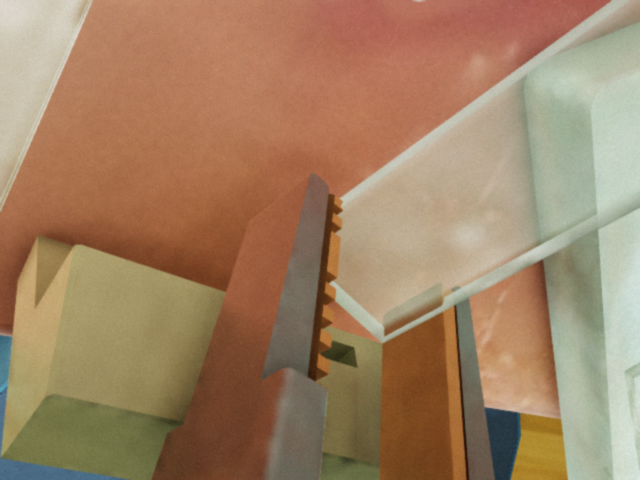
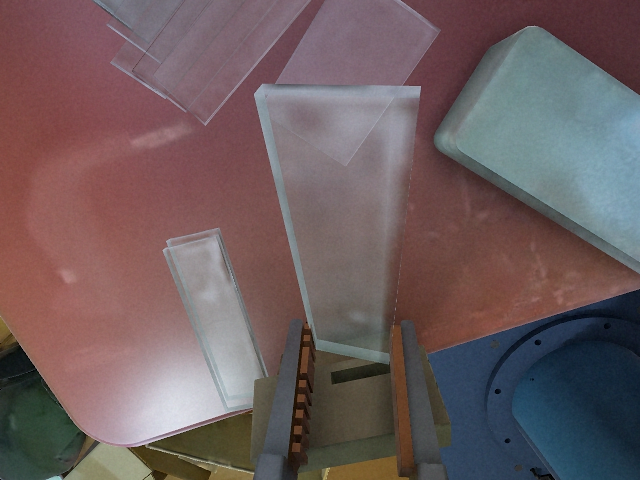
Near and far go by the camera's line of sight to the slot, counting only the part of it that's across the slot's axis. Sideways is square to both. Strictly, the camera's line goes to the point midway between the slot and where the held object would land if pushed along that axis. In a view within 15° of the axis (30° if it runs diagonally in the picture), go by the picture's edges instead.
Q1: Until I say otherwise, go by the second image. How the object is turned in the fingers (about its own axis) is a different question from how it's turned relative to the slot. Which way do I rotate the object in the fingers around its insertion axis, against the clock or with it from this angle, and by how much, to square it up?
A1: Against the clock, 11°

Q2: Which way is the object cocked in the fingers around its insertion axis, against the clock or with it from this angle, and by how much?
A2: With the clock, 11°

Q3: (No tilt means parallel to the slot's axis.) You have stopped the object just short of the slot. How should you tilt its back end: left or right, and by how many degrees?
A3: Left, 7°

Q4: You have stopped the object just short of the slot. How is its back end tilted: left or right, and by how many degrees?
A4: Right, 7°

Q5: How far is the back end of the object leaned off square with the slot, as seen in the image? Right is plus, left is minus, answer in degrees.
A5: 7°

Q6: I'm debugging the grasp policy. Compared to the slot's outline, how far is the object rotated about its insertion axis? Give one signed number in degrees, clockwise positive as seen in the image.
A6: 21°

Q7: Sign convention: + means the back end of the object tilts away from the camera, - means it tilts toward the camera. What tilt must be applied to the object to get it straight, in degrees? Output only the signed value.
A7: +7

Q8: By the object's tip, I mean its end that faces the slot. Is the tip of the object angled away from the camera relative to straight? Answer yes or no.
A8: yes

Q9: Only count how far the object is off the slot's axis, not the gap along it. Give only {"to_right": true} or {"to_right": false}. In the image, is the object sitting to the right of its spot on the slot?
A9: {"to_right": false}
